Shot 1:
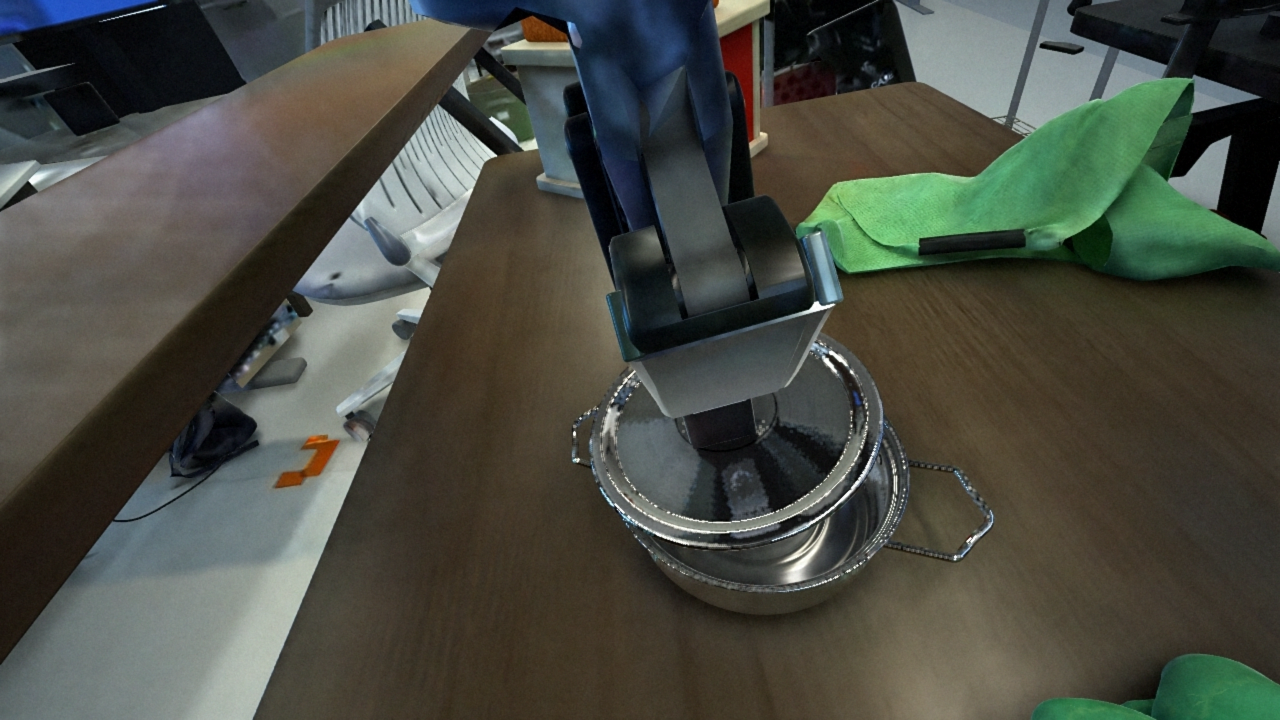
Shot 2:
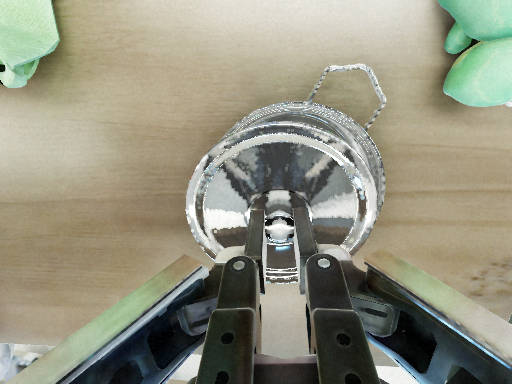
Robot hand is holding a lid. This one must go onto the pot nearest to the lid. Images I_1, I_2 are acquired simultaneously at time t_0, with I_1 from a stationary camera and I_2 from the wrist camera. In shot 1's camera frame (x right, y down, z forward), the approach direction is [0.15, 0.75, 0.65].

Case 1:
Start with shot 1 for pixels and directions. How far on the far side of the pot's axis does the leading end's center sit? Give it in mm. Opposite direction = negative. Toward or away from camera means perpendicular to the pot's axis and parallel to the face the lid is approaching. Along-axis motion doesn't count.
6

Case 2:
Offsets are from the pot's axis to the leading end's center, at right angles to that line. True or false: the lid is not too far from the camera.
False

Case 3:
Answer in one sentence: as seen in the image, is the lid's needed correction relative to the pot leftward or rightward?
Its needed correction is rightward.

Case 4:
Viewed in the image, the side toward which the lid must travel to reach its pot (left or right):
Right

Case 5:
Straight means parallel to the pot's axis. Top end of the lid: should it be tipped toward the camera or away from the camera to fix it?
away

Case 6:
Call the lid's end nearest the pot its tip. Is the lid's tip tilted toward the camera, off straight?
No.

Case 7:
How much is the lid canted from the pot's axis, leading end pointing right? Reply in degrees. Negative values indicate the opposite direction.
7.6

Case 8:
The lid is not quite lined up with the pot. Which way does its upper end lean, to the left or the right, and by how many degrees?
To the left, 7.6°

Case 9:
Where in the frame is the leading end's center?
[726, 417]

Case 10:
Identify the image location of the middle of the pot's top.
[751, 451]

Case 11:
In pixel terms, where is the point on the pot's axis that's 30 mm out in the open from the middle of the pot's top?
[749, 390]

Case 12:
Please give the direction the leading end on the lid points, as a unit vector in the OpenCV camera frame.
[0.28, 0.71, 0.65]

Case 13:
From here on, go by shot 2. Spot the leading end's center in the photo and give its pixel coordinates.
[279, 214]

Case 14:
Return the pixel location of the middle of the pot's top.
[292, 195]

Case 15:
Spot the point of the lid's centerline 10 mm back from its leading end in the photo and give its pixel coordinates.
[279, 225]

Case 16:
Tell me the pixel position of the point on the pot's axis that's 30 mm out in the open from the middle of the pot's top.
[296, 220]

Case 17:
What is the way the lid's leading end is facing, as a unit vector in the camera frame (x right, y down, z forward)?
[0.06, -0.48, 0.87]

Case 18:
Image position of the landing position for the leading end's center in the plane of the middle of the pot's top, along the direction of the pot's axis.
[278, 206]

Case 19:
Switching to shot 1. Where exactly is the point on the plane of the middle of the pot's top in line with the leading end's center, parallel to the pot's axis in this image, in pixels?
[728, 438]
